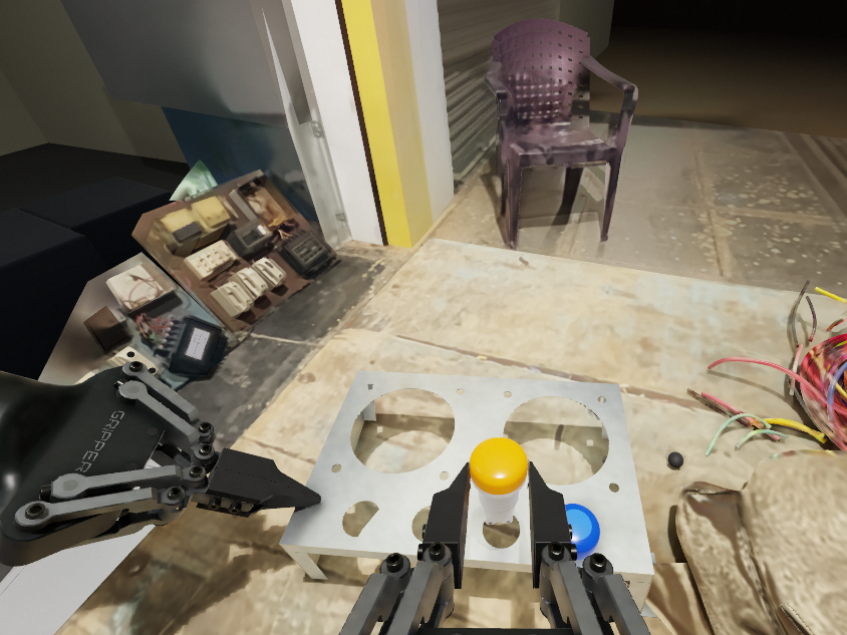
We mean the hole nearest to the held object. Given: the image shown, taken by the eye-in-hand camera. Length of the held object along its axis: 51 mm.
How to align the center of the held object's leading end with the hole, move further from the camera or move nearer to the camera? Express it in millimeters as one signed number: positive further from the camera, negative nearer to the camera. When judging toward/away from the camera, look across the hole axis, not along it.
2.7

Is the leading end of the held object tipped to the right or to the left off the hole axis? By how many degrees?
1 deg left

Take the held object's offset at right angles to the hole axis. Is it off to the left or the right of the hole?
left

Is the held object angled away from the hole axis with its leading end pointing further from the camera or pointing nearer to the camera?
nearer

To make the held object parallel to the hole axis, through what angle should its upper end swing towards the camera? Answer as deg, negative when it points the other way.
4

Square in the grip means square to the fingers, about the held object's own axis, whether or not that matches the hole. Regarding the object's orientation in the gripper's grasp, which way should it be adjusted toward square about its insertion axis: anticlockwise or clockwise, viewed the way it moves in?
Clockwise

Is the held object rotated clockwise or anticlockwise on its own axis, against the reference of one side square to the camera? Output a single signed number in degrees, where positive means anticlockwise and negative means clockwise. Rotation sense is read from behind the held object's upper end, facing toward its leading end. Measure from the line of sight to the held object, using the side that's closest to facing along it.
5
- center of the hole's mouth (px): [501, 528]
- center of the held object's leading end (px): [498, 515]
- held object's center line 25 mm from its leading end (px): [498, 487]
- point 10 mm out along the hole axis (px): [501, 520]
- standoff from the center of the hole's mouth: 21.9 mm
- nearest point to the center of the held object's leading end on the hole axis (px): [501, 510]
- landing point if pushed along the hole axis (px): [498, 533]
